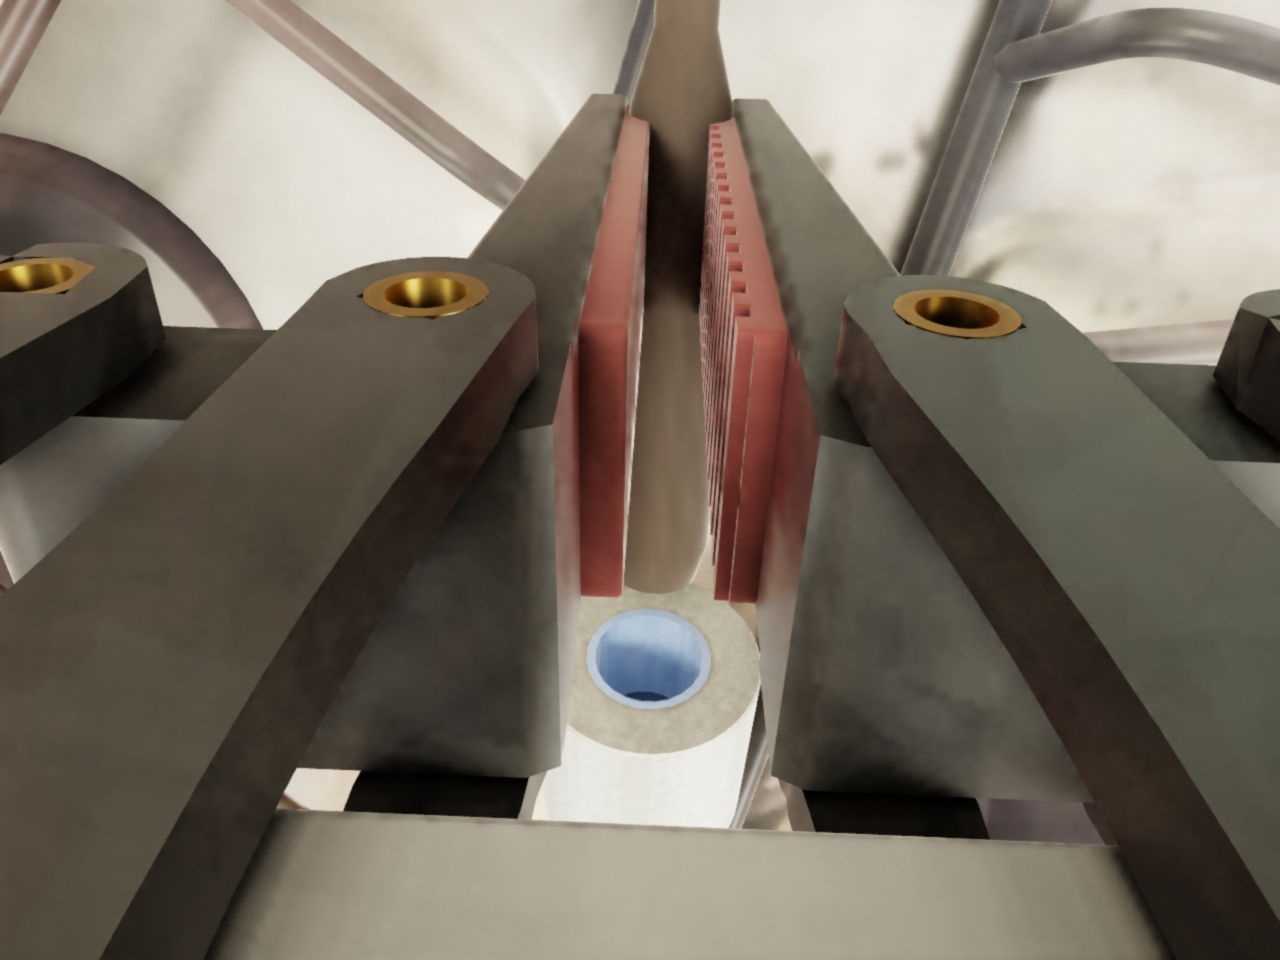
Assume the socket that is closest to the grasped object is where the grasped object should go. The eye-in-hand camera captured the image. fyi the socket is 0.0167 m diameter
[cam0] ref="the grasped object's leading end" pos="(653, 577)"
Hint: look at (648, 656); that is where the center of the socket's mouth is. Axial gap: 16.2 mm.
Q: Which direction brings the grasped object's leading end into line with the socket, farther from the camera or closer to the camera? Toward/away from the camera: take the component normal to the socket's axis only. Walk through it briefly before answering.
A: Leading end at (653, 577), socket at (648, 656)
Gap along the axis ≈ 16.2 mm
Pushed straight in, it lands at (649, 646)
Its miss has a component of 9.9 px farther from the camera
Scale that way ≈ 5.06 px/mm
Offset = 9.9 / 5.06 = 2.0 mm
So: closer
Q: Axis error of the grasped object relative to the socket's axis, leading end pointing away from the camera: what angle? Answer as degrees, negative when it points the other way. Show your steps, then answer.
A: If it were straight, the grasped object would be seen about 43° from end-on
It's seen about 58° from end-on
Its tail end leans 58 - 43 = 15° farther from the camera, so its leading end points closer to the camera
So: -15
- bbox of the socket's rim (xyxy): [595, 615, 702, 701]
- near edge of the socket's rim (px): (646, 701)
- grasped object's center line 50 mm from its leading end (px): (674, 232)
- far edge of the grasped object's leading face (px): (655, 555)
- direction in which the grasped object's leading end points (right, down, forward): [-0.04, 0.90, 0.44]
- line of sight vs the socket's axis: 38 deg
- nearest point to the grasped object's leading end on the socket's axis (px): (653, 587)
